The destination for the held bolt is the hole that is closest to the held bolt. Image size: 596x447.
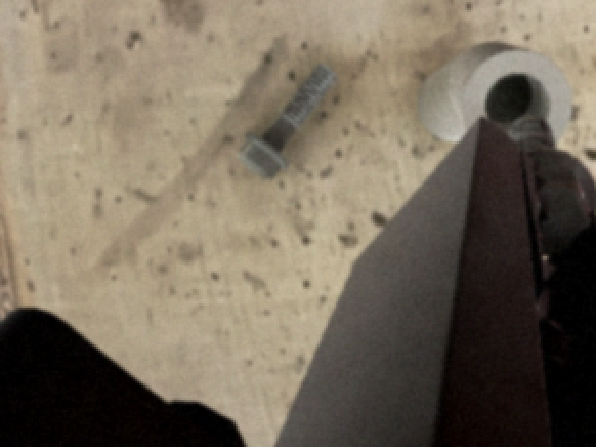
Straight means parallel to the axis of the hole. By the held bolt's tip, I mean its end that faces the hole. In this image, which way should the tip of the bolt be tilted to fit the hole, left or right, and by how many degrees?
Left, 6.3 degrees
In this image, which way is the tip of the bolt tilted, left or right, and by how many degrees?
Right, 6.3 degrees
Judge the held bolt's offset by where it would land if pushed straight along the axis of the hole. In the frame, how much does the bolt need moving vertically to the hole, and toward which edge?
2.4 mm, toward the top edge
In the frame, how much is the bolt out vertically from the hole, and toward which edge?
2.4 mm, toward the bottom edge
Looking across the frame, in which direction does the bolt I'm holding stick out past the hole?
To the left.
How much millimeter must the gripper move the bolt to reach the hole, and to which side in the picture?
1.7 mm to the right
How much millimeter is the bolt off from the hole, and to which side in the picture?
1.7 mm to the left
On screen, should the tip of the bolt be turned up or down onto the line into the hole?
down
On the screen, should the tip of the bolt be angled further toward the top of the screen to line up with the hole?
No
